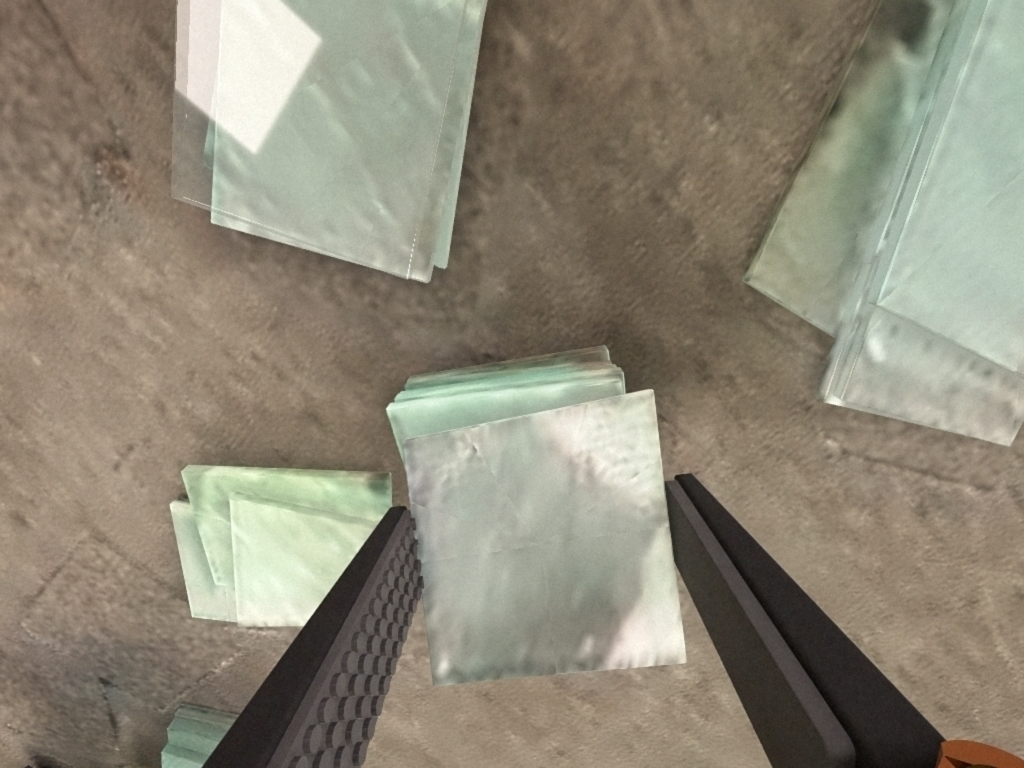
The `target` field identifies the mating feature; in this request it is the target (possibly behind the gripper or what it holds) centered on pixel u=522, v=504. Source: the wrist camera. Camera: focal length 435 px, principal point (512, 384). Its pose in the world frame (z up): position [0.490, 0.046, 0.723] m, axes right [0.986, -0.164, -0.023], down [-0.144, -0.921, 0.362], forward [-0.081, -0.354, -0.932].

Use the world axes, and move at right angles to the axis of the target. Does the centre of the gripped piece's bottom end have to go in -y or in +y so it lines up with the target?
+y
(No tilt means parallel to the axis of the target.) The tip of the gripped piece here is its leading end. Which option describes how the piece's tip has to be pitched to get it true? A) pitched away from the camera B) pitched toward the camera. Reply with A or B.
B
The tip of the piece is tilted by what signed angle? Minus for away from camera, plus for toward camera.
-21°
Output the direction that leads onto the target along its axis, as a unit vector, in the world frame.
[0.00, 0.00, -1.00]
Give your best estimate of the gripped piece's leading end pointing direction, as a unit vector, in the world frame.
[0.00, -0.36, -0.93]
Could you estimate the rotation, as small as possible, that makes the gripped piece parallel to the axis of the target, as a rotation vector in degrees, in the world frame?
[21, 0, 0]
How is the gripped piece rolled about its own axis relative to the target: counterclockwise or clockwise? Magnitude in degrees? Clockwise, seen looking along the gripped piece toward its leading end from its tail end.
1° clockwise
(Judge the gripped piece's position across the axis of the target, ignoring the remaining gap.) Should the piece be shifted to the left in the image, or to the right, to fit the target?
It should be shifted to the left.
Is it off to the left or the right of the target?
right
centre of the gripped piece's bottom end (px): (540, 536)
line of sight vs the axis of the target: 37°
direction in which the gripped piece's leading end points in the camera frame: [0.08, 0.00, 1.00]
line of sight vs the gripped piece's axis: 19°
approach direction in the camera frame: [0.02, -0.36, 0.93]
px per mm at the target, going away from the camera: 2.9
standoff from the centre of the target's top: 13.5 mm
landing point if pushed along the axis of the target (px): (539, 504)
